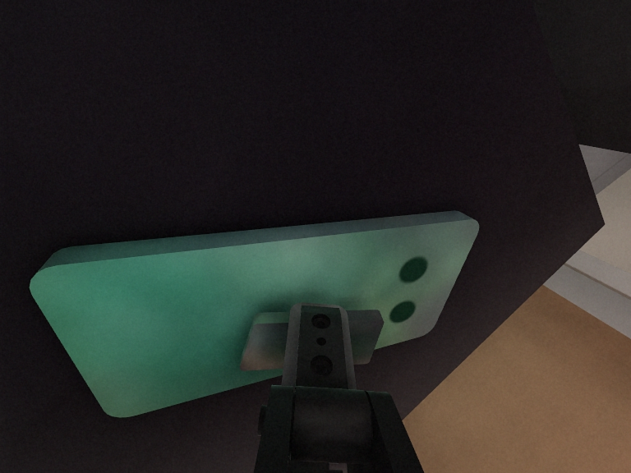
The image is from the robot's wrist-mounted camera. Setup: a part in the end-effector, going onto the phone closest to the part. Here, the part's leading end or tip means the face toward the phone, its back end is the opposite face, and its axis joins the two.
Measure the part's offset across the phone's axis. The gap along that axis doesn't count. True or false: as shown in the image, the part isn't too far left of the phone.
False
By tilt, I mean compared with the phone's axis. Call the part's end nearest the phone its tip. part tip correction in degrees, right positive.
-13
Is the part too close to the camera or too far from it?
Too far
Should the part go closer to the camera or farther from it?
Closer
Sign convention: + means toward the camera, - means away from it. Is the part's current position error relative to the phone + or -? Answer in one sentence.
The error is -.
